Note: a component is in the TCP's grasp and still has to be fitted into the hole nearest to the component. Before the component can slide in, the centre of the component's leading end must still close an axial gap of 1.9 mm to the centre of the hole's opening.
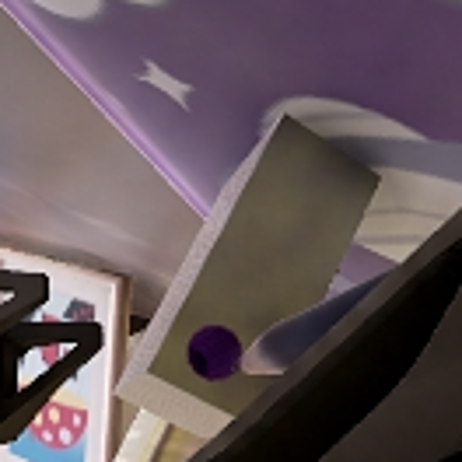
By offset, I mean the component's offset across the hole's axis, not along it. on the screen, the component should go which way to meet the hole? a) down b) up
b
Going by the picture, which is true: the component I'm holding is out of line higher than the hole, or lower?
lower
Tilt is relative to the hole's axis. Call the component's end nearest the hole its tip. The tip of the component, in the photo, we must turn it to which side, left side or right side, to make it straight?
right
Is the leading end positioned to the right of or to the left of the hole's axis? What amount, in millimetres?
right, 3 mm
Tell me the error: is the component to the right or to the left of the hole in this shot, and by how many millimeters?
To the right, 3 millimeters
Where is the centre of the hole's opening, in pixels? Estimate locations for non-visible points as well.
(215,352)
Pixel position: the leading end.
(235,368)
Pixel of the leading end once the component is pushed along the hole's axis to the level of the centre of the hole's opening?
(232,369)
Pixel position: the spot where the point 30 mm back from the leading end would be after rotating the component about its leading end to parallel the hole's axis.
(293,344)
